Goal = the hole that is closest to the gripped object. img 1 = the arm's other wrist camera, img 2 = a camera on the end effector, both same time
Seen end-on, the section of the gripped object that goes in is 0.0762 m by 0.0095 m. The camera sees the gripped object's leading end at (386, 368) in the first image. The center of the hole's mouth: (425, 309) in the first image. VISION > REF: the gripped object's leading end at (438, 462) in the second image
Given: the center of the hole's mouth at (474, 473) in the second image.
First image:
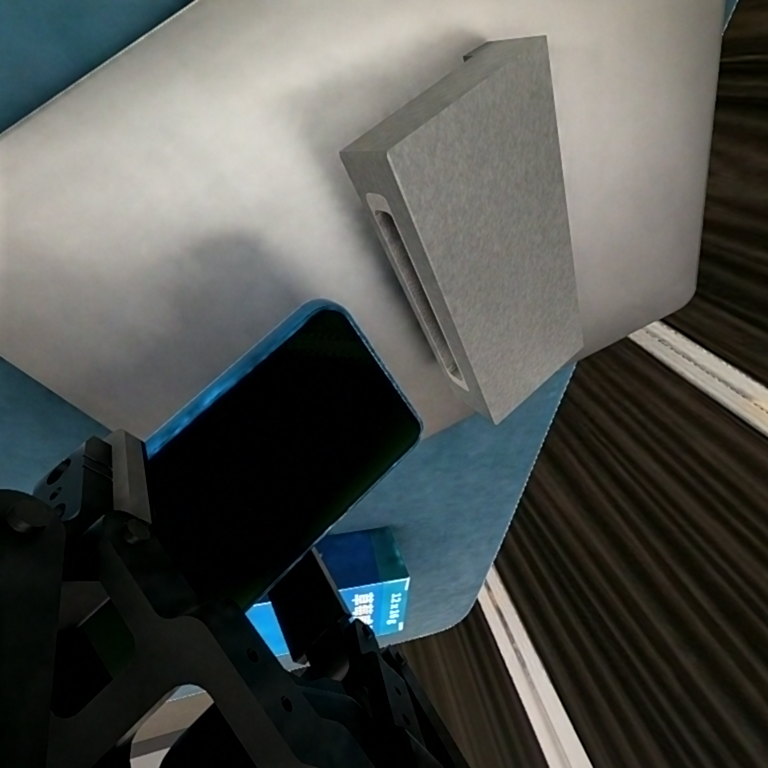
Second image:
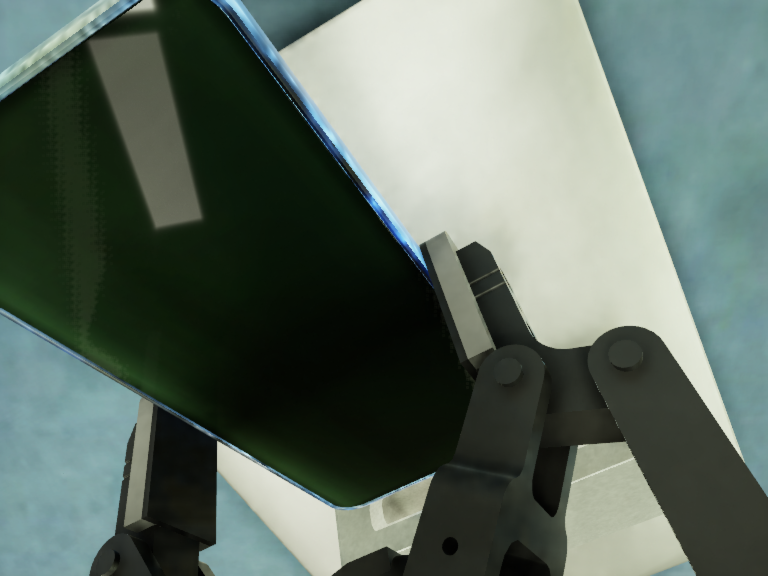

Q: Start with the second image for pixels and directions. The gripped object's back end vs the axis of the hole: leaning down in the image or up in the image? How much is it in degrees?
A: 3° down
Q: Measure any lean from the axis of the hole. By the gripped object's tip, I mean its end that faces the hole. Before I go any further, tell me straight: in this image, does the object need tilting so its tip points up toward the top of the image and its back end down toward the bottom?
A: No
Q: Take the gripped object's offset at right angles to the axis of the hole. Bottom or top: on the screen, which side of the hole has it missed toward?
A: bottom
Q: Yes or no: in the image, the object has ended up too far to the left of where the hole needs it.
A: Yes
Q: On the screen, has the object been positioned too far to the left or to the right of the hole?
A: It has been positioned too far to the left.
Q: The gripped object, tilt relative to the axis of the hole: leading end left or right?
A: Right
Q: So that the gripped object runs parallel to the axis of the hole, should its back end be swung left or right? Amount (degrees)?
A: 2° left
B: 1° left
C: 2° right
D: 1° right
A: C
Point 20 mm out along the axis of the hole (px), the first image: (383, 343)
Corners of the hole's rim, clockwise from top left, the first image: (371, 208), (390, 212), (465, 383), (448, 372)
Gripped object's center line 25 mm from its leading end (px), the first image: (334, 416)
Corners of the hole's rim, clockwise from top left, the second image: (380, 497), (566, 419), (579, 445), (385, 525)
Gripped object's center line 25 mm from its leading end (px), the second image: (404, 433)
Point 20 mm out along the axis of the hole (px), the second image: (454, 450)
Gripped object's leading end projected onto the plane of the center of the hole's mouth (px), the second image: (464, 491)
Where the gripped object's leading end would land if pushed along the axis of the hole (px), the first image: (438, 324)
